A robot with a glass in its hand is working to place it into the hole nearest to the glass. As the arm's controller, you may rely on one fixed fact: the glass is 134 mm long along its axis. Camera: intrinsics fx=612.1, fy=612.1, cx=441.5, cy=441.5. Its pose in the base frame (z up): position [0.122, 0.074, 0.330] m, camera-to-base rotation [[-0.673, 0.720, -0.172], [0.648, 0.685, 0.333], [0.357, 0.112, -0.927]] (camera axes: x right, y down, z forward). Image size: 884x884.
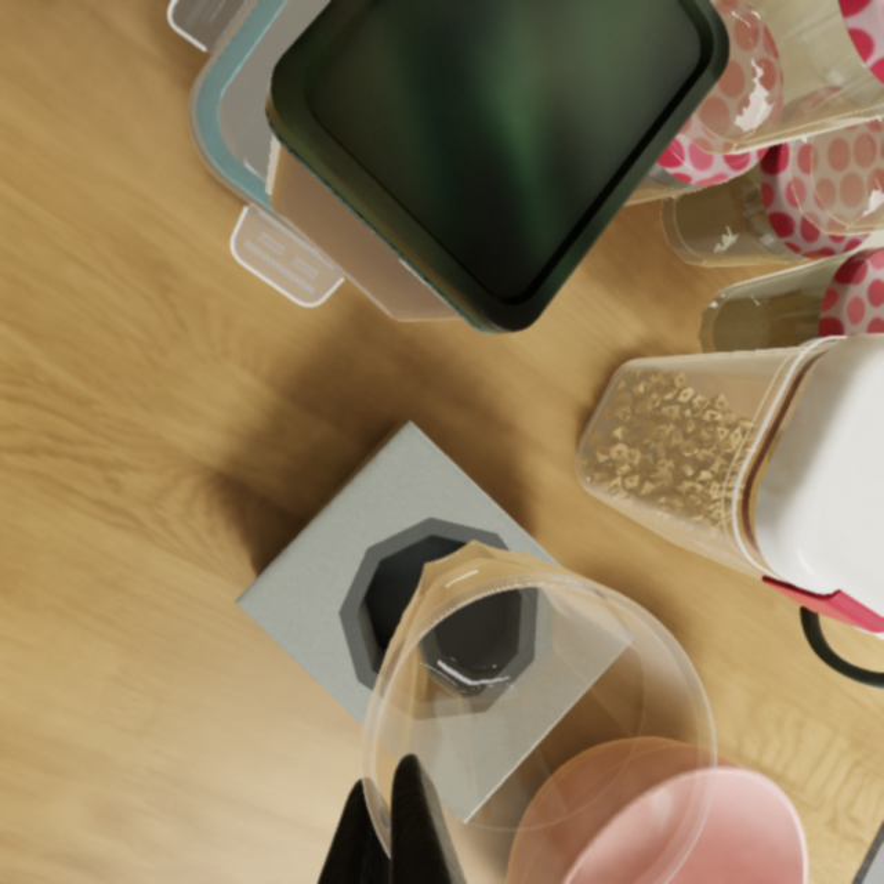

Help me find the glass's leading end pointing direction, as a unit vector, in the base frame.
[-0.12, 0.34, -0.94]
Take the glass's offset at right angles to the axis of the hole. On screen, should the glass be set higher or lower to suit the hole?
lower
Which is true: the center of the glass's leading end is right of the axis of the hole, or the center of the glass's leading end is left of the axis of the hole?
right
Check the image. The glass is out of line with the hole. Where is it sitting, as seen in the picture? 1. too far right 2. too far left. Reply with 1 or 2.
1
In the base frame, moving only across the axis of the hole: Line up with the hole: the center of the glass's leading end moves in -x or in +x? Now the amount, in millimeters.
+x, 13.1 mm
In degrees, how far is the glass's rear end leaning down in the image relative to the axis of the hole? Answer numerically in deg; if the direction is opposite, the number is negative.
0
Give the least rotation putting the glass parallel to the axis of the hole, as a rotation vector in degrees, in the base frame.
[0, 0, 0]
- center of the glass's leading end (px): [481, 617]
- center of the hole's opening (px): [441, 619]
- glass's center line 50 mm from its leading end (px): [495, 650]
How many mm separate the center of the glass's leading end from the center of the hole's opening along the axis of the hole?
Can't tell exactly from nearly end-on: about 0 to 10 mm. A look from the side would settle it.
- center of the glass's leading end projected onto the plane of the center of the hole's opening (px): [480, 616]
